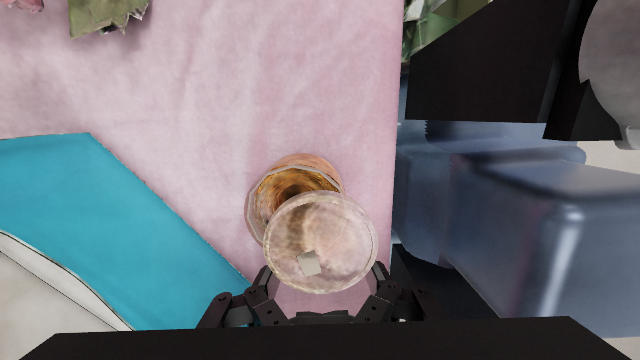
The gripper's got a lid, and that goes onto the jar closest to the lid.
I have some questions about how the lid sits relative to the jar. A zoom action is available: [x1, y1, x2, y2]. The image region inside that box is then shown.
[130, 80, 400, 350]
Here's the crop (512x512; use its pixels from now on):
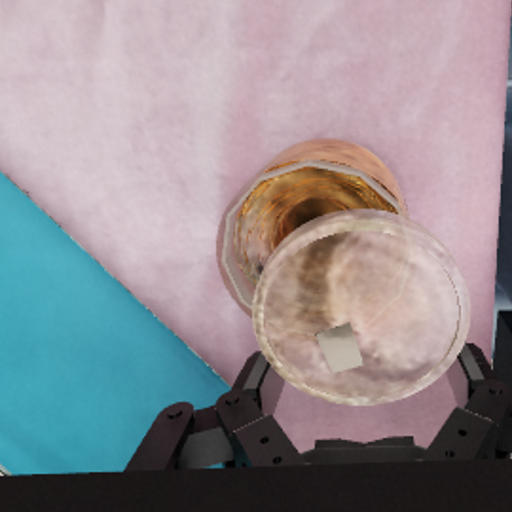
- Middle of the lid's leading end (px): (361, 305)
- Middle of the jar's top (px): (317, 256)
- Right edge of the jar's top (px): (411, 266)
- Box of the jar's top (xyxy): [222, 164, 411, 336]
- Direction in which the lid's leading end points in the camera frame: [-0.01, -0.30, 0.95]
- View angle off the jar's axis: 27.4°
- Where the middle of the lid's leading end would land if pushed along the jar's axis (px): (361, 300)
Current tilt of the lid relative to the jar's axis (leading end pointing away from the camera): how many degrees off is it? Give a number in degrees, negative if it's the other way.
-0.6
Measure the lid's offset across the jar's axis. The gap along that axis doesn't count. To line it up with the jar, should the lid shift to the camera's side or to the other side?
the camera's side
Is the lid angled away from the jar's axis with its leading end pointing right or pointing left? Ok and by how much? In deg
Left, 0.9°
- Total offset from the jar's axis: 0.0284 m
